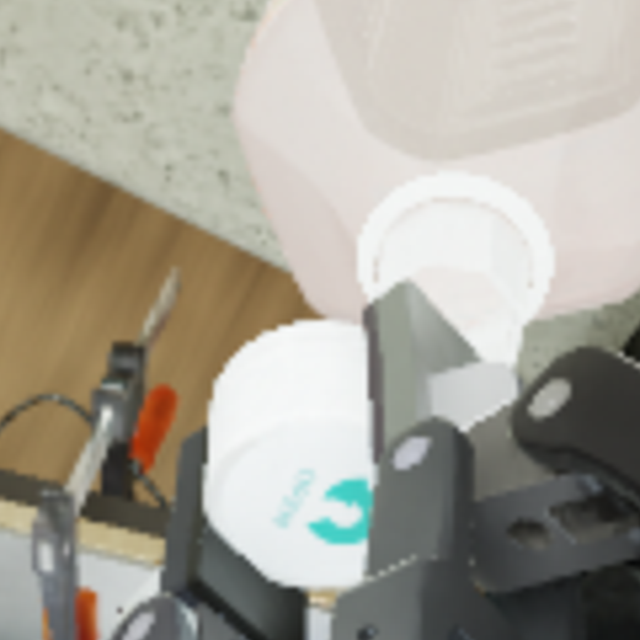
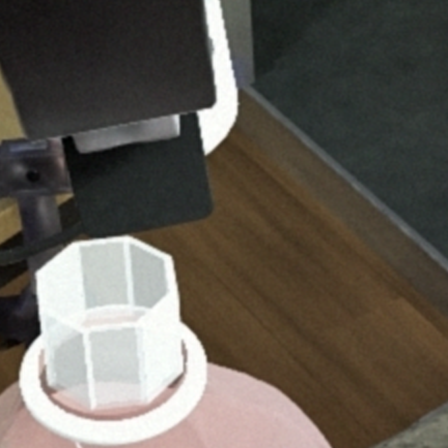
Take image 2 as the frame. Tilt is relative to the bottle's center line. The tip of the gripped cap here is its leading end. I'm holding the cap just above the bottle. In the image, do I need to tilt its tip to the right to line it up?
No
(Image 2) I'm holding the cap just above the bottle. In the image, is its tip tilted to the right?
Yes
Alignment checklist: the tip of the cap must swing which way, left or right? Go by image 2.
left
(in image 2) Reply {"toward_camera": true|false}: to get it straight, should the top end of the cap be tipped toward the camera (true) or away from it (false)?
{"toward_camera": false}
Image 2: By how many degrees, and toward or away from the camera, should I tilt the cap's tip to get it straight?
7 degrees, toward the camera.
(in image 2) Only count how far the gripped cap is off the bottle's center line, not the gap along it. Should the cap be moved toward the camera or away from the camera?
toward the camera
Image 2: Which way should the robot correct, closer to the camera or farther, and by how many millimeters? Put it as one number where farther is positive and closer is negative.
-13.2 mm
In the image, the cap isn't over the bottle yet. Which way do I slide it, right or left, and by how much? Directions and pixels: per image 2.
Left, 9.4 mm
